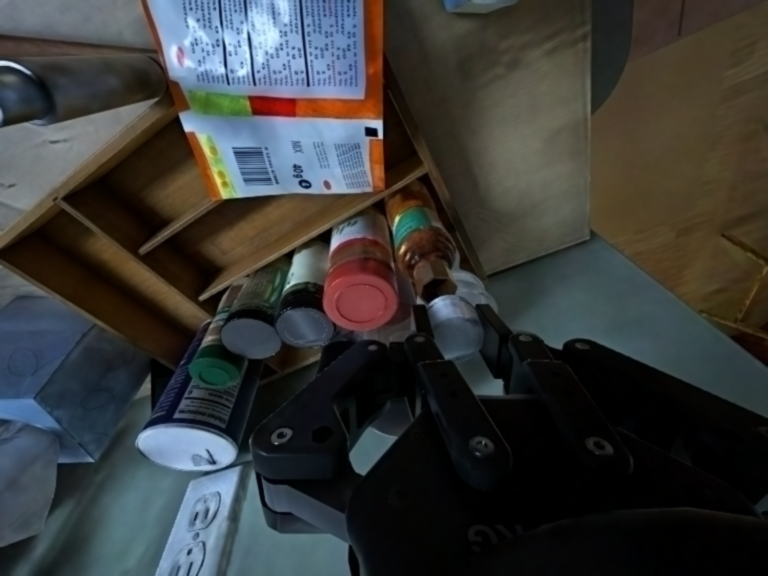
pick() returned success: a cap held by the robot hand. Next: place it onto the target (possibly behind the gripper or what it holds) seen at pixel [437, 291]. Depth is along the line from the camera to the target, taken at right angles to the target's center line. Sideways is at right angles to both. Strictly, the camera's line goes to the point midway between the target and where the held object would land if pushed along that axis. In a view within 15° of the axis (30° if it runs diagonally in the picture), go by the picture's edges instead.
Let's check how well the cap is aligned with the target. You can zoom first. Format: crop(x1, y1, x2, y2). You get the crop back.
crop(370, 230, 490, 350)
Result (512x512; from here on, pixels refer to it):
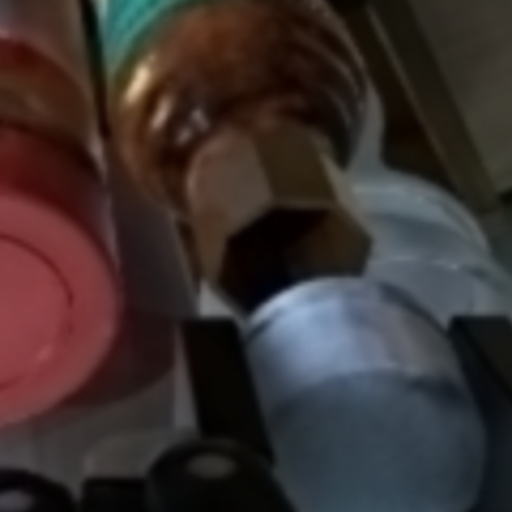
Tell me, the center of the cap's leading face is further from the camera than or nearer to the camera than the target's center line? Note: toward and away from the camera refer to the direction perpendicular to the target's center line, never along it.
Nearer
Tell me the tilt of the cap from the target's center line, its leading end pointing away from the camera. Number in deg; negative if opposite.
12
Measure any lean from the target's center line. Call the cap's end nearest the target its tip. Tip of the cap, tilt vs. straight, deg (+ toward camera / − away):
-12°
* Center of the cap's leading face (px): (336, 379)
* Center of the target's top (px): (289, 263)
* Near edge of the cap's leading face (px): (304, 281)
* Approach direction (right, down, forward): [-0.07, -0.60, 0.79]
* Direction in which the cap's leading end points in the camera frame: [0.01, -0.43, 0.90]
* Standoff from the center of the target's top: 26.5 mm
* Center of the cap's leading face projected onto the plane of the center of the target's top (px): (293, 252)
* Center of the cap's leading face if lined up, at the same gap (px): (331, 391)
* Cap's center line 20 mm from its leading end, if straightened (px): (376, 498)
